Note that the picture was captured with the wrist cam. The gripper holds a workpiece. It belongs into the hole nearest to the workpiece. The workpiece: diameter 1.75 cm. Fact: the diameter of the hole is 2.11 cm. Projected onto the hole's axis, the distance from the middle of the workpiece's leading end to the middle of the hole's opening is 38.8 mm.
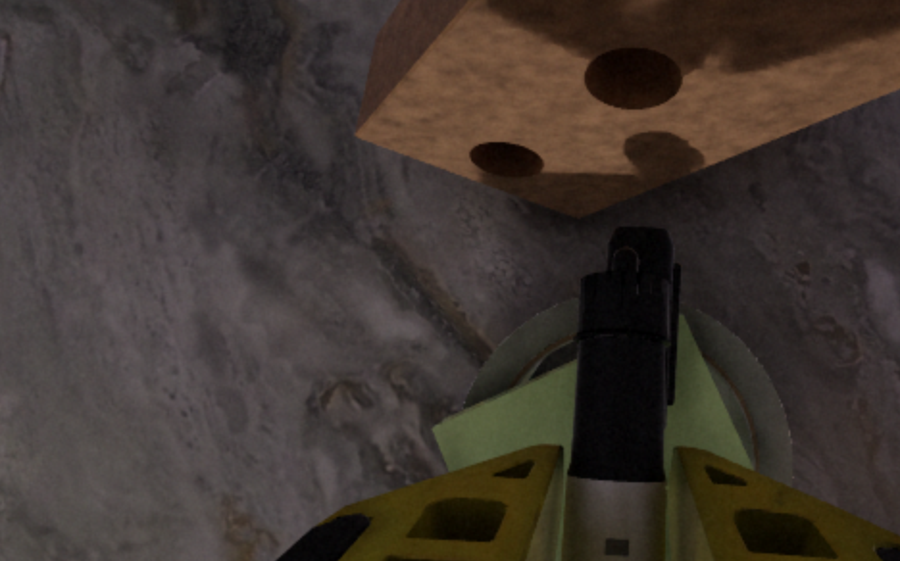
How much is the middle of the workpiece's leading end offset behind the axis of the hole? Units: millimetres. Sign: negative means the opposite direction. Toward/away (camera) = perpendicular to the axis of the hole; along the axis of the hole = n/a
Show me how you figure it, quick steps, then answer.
Leading end at (626, 247), hole at (632, 81)
Gap along the axis ≈ 38.8 mm
Pushed straight in, it lands at (633, 75)
Its miss has a component of 5.6 px toward the viewer
Scale that way ≈ 2.97 px/mm
Offset = 5.6 / 2.97 = 1.9 mm
Answer: -1.9

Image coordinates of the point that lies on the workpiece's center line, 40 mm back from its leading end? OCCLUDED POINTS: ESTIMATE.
(616, 473)

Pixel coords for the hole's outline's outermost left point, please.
(584, 80)

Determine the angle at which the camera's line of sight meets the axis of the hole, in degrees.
53°

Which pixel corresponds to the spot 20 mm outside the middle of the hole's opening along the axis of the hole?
(629, 164)
